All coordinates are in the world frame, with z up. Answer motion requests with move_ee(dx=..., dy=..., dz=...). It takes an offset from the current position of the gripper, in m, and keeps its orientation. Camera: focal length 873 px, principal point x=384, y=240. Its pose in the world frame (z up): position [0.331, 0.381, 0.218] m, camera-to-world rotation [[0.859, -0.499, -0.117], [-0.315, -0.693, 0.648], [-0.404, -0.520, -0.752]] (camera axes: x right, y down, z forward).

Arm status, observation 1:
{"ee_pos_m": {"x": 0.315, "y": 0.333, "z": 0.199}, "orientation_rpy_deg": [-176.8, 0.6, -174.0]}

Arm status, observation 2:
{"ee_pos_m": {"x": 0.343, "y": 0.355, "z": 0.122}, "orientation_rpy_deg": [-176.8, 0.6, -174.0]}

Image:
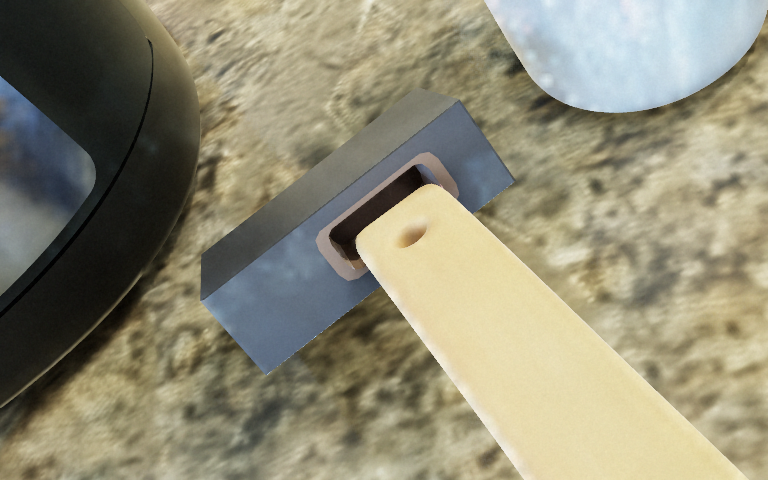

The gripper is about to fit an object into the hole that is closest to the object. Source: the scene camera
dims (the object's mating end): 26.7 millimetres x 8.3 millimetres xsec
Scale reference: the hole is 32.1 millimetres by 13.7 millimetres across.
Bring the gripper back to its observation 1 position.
move_ee(dx=-0.028, dy=-0.022, dz=0.077)
